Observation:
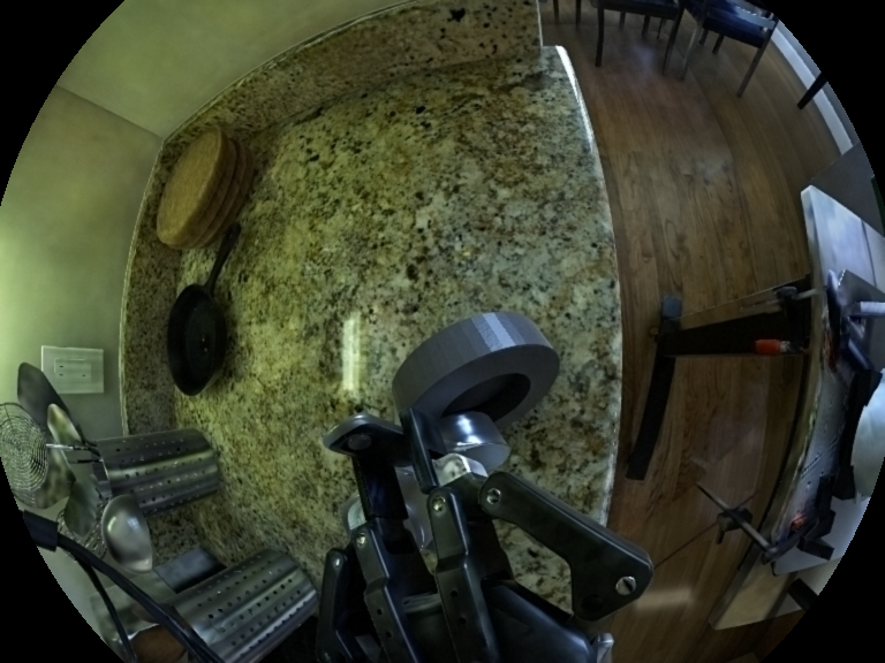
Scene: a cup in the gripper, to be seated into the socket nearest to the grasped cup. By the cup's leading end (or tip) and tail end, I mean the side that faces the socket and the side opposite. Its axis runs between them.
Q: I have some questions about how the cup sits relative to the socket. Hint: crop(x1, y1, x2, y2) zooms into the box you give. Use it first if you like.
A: crop(330, 270, 620, 560)
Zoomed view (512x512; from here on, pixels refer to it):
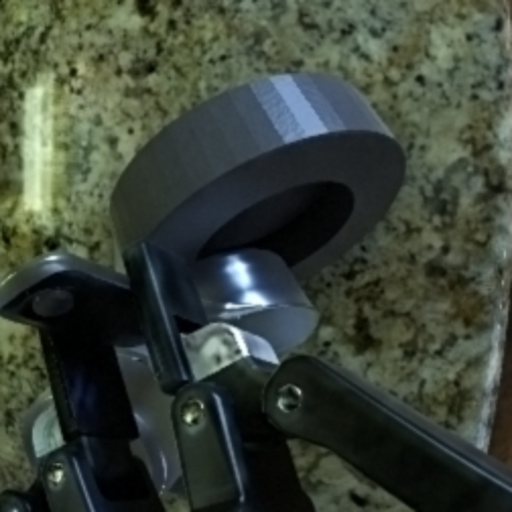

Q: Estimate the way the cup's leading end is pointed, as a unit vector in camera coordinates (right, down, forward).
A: [-0.33, -0.65, 0.68]

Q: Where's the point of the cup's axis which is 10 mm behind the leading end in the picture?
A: (223, 313)

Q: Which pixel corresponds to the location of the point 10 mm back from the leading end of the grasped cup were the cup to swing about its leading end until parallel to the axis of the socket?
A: (224, 313)

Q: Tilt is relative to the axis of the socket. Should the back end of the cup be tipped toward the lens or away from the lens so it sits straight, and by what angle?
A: Away from the lens, 3°

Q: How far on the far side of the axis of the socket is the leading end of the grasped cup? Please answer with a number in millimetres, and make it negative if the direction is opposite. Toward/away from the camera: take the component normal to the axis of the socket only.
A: 6.6

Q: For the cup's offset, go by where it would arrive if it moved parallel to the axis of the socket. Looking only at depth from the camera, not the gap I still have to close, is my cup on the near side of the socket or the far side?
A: It's on the far side.

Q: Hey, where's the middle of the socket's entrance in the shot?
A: (277, 239)

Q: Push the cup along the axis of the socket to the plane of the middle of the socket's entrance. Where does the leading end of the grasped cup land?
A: (209, 279)

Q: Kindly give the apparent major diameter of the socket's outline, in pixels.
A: 177 px

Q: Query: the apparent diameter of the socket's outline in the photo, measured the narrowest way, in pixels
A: 73 px

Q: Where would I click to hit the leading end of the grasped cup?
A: (214, 290)

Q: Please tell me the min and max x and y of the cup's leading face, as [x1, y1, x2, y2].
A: [142, 245, 282, 327]

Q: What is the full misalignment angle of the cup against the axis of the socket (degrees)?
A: 3°

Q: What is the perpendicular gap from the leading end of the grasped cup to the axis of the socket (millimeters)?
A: 29.0 mm
